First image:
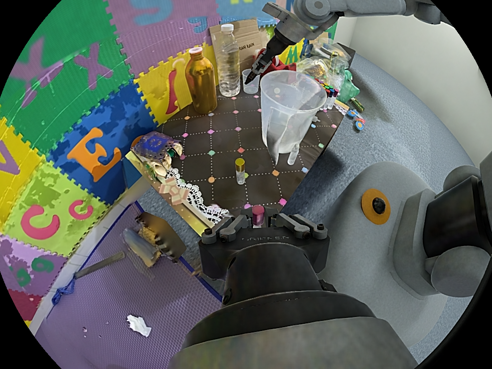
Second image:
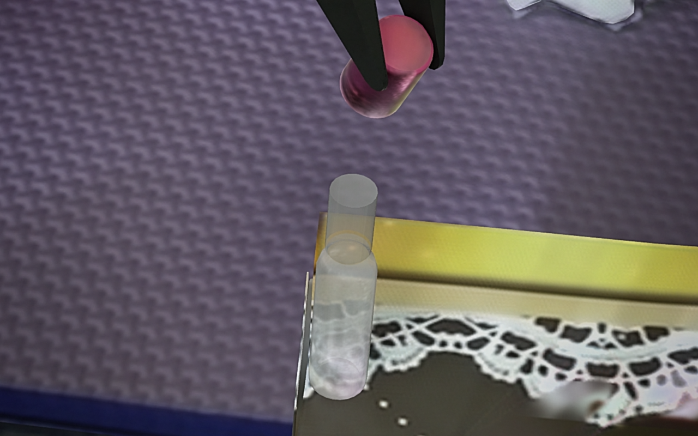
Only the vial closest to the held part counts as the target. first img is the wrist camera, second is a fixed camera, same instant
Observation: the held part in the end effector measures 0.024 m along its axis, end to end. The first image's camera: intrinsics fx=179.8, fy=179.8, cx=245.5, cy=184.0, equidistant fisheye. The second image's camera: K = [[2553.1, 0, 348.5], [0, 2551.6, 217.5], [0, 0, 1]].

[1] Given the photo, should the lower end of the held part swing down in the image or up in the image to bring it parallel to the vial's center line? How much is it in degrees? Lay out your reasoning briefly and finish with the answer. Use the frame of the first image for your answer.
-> Lower end at [257, 221]
20 mm back along its center line: [257, 211]
If it were straight, that would be at [258, 216]
The difference has a component of 6.1 px up in the image
At about 0.76 px/mm, that's 6.1 / 0.76 = 8.0 mm
Its back end leans asin(8.0 / 20) = 24° that way, so its lower end points down in the image
Final answer: Up, 24°

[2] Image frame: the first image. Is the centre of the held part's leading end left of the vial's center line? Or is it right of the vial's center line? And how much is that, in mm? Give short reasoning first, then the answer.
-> Lower end at [257, 221], vial at [257, 227]
Gap along the axis ≈ 35.9 mm
Pushed straight on, it lands at [255, 227]
Its miss has a component of 1.2 px left
Scale that way ≈ 0.65 px/mm
Offset = 1.2 / 0.65 = 1.8 mm
Final answer: Left, 1.8 mm

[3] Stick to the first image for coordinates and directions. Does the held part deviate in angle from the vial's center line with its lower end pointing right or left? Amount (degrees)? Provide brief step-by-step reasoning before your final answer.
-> Lower end at [257, 221]
20 mm back along its center line: [257, 211]
If it were straight, that would be at [258, 216]
The difference has a component of 0.4 px left
At about 0.8 px/mm, that's 0.4 / 0.8 = 0.5 mm
Its back end leans asin(0.5 / 20) = 1° that way, so its lower end points right
Final answer: Right, 1°

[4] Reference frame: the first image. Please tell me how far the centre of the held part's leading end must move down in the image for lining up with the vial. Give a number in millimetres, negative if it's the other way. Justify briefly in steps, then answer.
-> Lower end at [257, 221], vial at [257, 227]
Gap along the axis ≈ 35.9 mm
Pushed straight on, it lands at [255, 227]
Its miss has a component of 0.6 px up in the image
Scale that way ≈ 0.63 px/mm
Offset = 0.6 / 0.63 = 1.0 mm
Final answer: 1.0
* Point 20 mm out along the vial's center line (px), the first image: [258, 224]
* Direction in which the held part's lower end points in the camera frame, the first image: [0.02, 0.77, 0.64]
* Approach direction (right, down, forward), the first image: [0.00, 0.45, 0.89]
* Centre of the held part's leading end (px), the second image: [371, 88]
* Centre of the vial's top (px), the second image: [353, 190]
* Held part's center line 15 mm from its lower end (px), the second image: [391, 60]
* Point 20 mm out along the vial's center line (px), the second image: [359, 134]
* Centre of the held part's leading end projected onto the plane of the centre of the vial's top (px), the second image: [361, 190]
